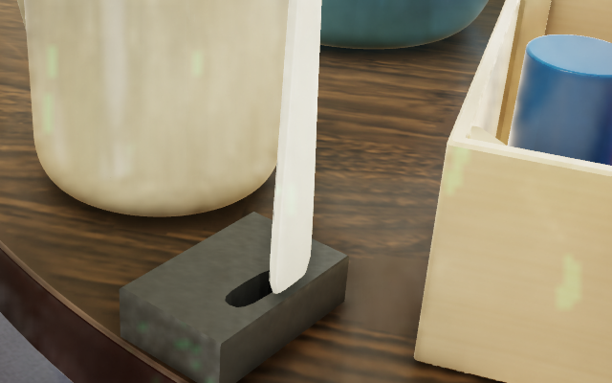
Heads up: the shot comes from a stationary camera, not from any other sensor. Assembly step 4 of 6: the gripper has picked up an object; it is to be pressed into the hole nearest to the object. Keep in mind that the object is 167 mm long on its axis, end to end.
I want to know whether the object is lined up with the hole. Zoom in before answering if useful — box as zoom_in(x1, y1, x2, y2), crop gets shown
zoom_in(100, 53, 430, 383)
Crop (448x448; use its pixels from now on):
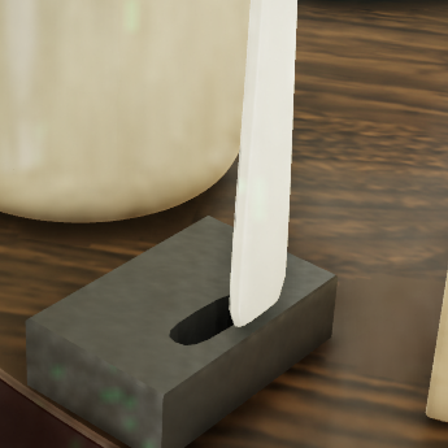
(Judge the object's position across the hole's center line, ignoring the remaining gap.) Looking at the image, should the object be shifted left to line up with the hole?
Yes
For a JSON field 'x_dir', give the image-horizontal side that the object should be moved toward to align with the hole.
left
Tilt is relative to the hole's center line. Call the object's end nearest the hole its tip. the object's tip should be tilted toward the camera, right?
yes
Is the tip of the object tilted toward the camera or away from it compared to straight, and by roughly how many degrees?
Away from the camera, 5°
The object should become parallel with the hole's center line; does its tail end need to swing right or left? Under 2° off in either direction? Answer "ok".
ok
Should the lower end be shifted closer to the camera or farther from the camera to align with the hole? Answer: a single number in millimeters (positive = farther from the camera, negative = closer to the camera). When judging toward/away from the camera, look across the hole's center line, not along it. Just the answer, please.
-1.1
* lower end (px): (256, 310)
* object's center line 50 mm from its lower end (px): (270, 71)
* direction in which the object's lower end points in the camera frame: [-0.05, 0.82, 0.57]
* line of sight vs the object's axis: 50°
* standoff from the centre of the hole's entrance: 1.8 mm
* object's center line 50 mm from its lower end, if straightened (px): (275, 58)
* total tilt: 6°
